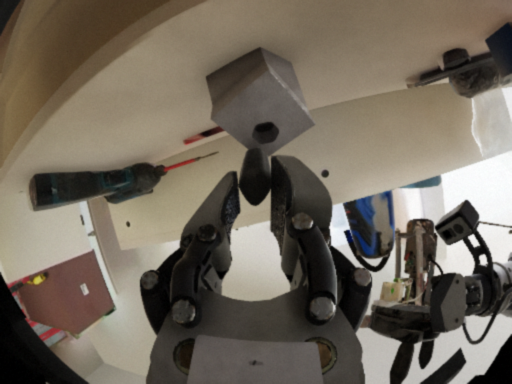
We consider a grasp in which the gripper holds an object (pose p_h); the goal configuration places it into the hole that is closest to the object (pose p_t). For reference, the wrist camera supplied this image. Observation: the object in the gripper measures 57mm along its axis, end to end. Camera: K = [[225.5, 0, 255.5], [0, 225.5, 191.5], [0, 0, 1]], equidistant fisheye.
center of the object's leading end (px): (255, 150)
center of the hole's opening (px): (265, 133)
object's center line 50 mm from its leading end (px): (255, 194)
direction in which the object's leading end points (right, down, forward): [0.01, -0.62, 0.78]
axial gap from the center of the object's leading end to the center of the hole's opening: 3.5 mm
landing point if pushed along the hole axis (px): (255, 147)
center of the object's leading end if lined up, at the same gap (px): (266, 136)
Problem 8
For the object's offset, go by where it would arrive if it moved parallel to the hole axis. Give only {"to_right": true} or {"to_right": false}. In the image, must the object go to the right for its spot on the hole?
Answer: {"to_right": true}
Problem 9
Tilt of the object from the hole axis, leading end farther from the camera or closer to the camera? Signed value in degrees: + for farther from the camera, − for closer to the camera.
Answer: +12
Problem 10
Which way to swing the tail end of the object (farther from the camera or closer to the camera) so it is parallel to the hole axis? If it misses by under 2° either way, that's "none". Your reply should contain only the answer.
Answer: farther
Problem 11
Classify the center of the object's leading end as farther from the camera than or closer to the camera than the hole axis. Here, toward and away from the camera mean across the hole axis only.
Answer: farther
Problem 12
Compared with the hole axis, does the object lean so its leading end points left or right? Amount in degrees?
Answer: right, 4°
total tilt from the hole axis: 12°
